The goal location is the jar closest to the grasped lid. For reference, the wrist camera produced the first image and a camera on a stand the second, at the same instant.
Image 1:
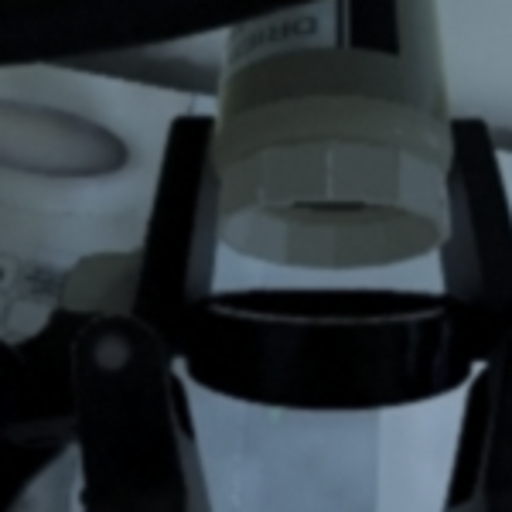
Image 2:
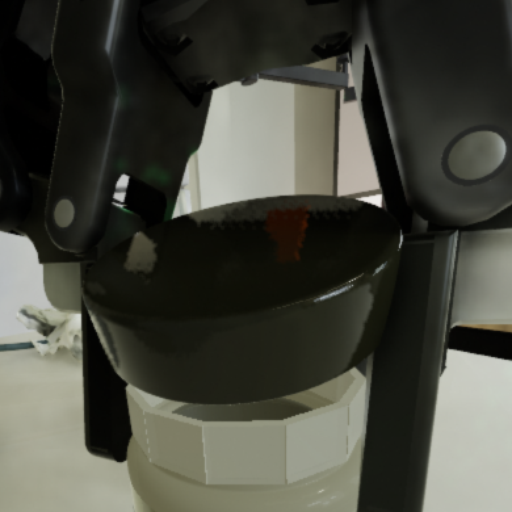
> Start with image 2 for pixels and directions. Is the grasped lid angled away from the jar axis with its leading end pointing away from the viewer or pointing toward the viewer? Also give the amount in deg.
19 degrees away
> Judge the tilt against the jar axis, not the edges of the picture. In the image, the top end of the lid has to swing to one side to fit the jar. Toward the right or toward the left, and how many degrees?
Toward the right, 5°
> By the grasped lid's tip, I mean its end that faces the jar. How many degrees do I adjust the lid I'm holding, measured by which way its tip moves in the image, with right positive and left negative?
-5°
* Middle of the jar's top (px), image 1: (332, 239)
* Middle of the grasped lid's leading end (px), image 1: (330, 301)
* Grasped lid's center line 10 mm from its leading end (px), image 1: (329, 362)
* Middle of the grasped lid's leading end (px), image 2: (235, 310)
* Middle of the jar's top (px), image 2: (238, 372)
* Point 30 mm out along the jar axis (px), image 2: (228, 183)
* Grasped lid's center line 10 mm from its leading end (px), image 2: (226, 253)
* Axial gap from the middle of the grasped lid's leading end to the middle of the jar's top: 10.7 mm
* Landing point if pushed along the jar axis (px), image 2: (238, 371)
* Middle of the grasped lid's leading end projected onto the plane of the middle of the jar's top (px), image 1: (331, 238)
